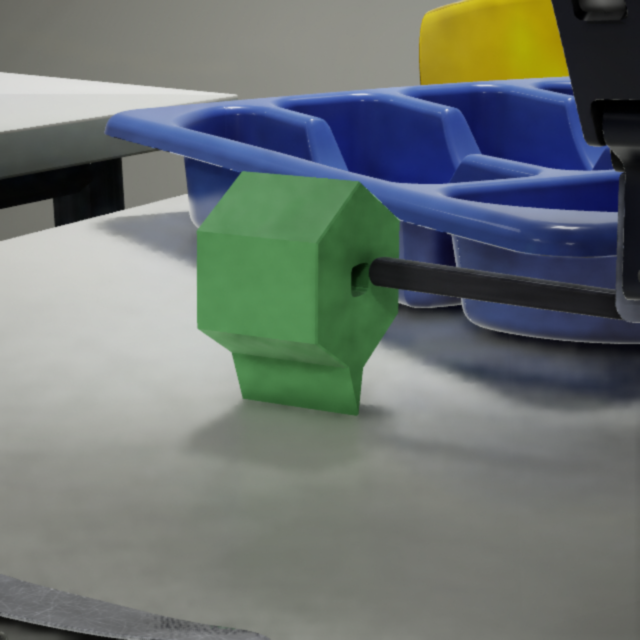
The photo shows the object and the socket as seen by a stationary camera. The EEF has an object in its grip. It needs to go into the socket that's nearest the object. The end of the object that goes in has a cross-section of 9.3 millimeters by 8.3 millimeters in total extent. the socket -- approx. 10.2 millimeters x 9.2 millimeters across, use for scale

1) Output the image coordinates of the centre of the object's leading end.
(374, 270)

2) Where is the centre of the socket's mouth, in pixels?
(359, 279)

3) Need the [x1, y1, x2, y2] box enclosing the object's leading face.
[366, 256, 381, 283]

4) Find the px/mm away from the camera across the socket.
1.7

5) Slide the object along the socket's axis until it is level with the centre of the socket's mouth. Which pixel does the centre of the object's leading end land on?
(367, 269)

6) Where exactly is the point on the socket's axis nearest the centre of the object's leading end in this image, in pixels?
(366, 280)

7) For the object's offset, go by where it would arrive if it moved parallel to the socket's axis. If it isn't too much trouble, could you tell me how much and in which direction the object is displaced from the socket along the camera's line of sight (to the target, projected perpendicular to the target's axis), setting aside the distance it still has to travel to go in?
3.8 mm away from the camera

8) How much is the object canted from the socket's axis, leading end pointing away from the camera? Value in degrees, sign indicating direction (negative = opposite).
-1

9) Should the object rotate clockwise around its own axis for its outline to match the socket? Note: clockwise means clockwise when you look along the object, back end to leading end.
No

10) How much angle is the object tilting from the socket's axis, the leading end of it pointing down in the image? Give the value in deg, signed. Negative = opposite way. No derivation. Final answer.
-2

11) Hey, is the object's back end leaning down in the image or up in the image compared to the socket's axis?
Down

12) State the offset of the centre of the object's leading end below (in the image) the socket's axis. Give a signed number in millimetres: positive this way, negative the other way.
-3.2

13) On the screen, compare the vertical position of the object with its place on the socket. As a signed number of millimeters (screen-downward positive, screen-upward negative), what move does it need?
+3.2 mm
